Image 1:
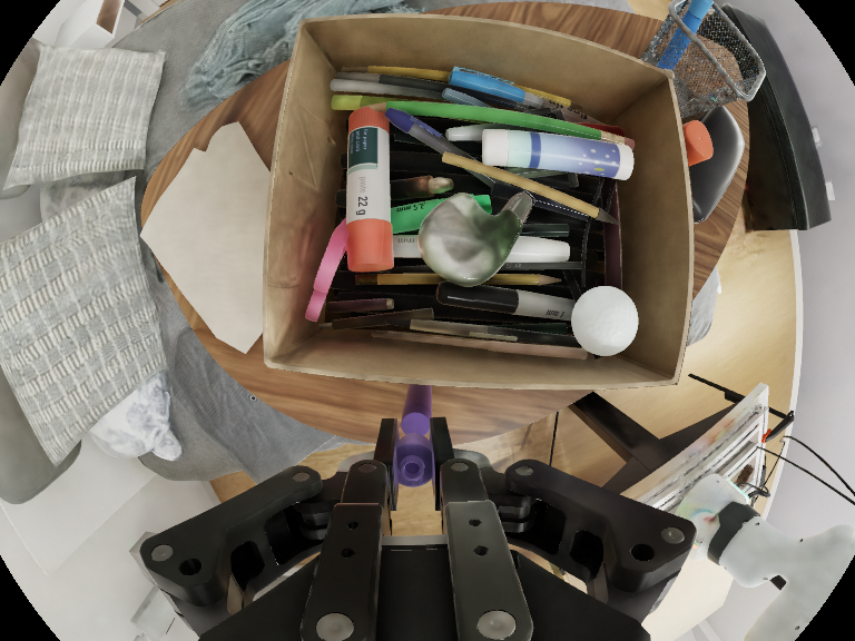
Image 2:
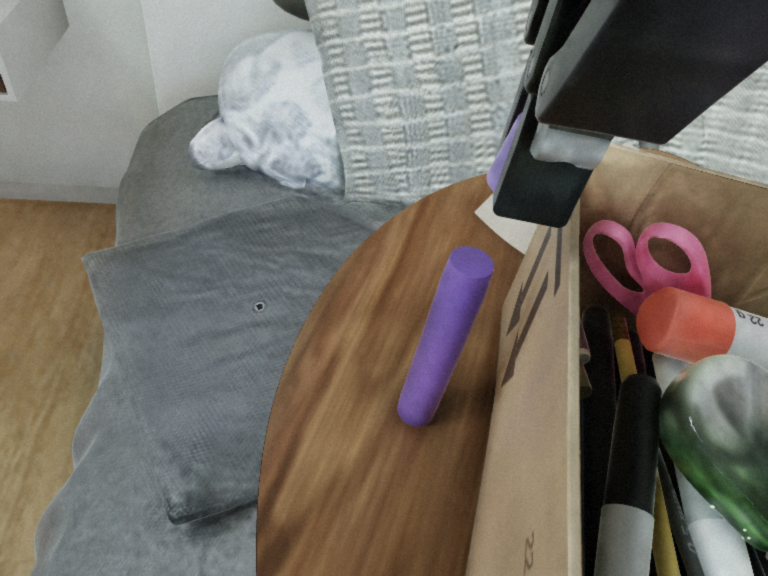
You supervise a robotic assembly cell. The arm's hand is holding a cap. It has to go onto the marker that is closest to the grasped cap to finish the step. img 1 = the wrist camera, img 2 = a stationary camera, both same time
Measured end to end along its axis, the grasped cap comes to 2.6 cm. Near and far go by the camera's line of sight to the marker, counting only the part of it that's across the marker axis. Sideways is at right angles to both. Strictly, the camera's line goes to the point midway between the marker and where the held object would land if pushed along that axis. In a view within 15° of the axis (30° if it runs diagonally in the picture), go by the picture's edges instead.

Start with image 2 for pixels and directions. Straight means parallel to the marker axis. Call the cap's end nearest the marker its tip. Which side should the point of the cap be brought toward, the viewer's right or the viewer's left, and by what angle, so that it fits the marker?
The viewer's right, 11°
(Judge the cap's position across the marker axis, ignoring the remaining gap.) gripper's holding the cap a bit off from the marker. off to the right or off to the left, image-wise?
to the right
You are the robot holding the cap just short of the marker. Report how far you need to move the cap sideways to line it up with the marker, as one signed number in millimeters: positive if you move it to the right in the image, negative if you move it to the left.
-2.4 mm
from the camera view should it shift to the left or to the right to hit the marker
to the left
